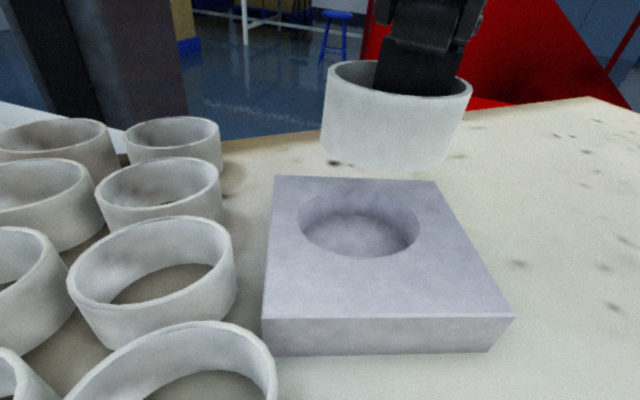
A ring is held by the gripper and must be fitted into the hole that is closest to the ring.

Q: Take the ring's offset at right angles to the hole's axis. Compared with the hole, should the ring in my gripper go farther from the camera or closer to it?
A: It should go closer to the camera.
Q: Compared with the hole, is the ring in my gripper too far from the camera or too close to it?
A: It's too far from the camera.
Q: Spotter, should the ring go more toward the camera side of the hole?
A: Yes
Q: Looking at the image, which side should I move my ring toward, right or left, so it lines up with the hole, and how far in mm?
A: Left, 2 mm
